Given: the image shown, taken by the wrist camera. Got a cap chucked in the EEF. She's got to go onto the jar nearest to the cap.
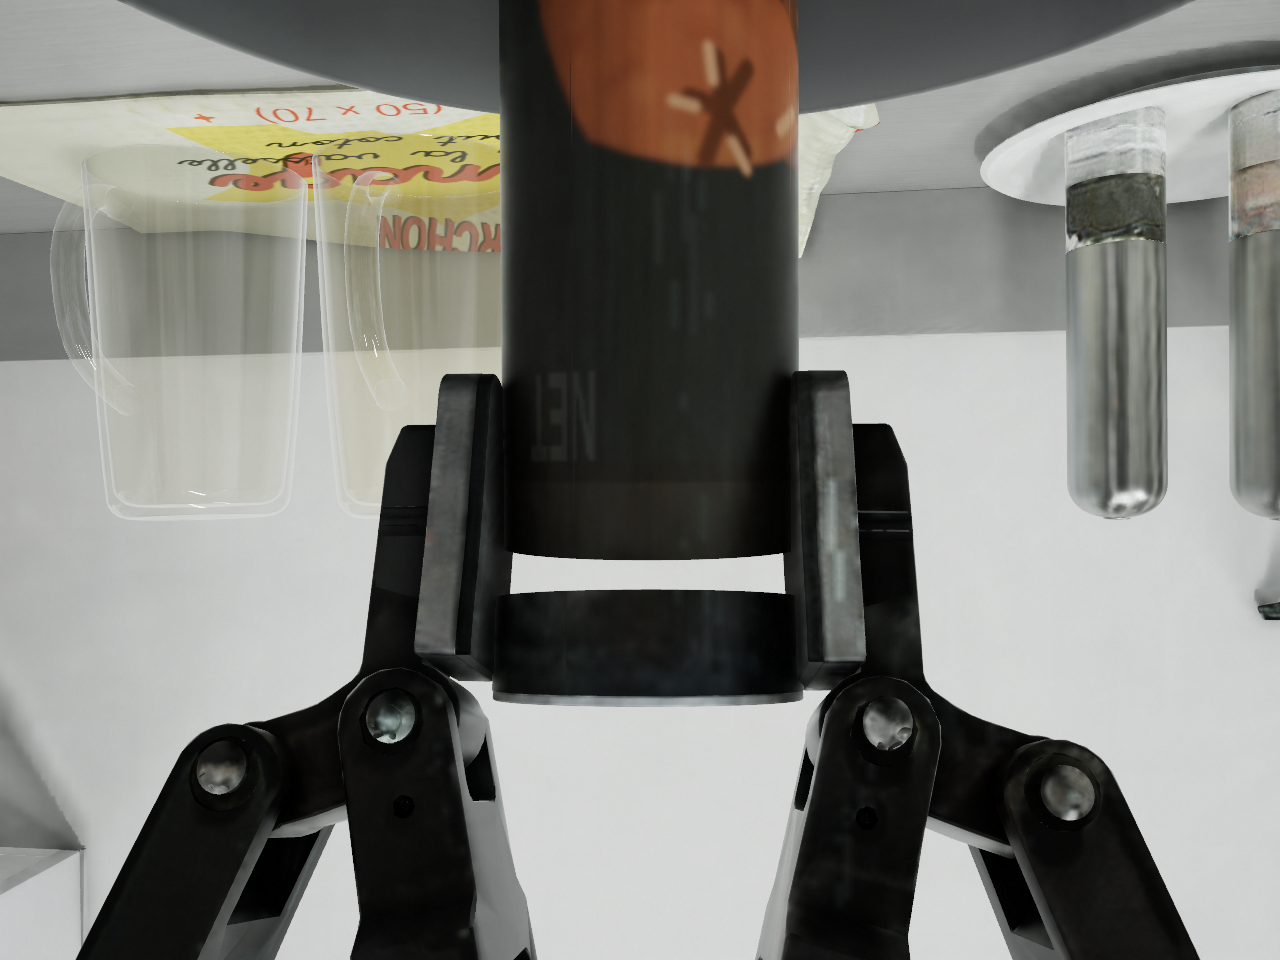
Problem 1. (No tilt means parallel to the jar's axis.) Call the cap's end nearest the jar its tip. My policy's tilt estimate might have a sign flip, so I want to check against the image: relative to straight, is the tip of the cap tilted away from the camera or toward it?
The tip is tilted away from the camera.
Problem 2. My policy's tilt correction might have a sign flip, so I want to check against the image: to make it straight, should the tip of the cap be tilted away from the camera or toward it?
The tip should be tilted toward the camera.
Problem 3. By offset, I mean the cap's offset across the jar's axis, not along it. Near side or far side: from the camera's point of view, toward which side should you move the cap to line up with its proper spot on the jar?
Far side
